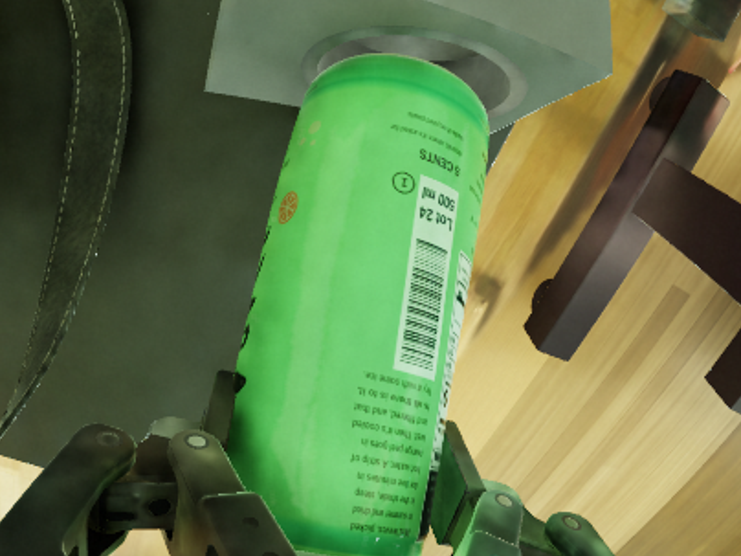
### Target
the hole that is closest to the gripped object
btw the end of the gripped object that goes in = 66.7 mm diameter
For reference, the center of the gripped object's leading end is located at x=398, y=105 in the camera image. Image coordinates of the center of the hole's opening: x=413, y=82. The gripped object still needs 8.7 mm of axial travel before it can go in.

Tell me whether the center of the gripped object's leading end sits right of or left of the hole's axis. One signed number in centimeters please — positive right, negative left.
-0.4
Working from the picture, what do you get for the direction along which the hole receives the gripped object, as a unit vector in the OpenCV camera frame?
[0.11, -0.99, -0.05]
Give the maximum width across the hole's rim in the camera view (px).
194 px
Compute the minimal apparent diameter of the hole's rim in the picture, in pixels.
81 px
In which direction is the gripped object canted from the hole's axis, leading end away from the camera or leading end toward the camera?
away
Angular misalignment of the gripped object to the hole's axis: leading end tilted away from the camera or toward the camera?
away
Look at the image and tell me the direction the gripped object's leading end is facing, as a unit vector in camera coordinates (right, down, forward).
[0.18, -0.97, 0.19]
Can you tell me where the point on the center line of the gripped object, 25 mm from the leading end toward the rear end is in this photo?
x=386, y=162
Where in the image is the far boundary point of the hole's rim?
x=408, y=118
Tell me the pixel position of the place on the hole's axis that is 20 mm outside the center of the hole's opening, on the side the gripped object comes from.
x=408, y=132
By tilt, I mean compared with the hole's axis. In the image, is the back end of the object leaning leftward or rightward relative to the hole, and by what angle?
Leftward, 4.0°
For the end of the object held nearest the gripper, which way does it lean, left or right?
left
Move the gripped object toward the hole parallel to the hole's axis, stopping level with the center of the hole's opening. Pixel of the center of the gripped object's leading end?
x=400, y=84
